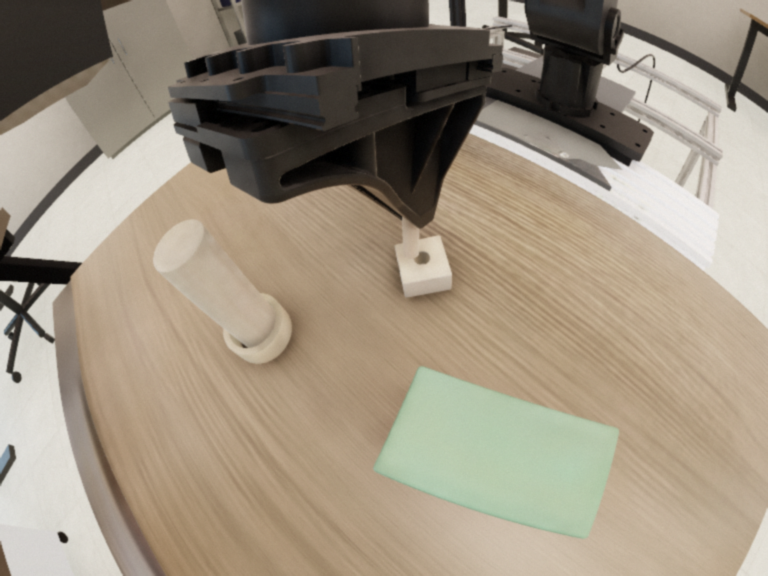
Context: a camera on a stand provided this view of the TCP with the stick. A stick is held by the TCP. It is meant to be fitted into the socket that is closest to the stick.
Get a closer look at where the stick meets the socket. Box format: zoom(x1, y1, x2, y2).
zoom(370, 200, 470, 300)
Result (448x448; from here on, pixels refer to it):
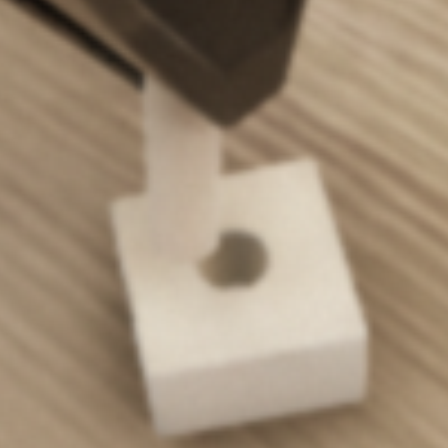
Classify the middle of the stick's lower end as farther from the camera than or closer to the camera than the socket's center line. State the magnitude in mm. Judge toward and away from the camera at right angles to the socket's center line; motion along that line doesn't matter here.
0.6 mm closer
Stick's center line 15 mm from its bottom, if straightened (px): (172, 166)
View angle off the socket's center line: 36 degrees
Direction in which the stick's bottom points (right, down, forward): [0.05, 0.68, 0.74]
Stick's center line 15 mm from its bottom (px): (183, 148)
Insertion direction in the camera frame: [0.15, 0.51, 0.85]
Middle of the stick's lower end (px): (183, 241)
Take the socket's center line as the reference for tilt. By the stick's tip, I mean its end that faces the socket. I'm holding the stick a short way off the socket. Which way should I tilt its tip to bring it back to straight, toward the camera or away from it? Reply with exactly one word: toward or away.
away
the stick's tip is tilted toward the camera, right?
yes
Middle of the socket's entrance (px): (232, 258)
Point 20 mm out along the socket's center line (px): (222, 161)
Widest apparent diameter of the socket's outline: 73 px
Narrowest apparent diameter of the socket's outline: 58 px
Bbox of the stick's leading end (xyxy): [147, 218, 218, 264]
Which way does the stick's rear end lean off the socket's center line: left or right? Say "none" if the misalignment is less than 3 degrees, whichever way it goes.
Right
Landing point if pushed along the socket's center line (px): (186, 267)
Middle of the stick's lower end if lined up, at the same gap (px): (229, 231)
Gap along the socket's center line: 5.8 mm
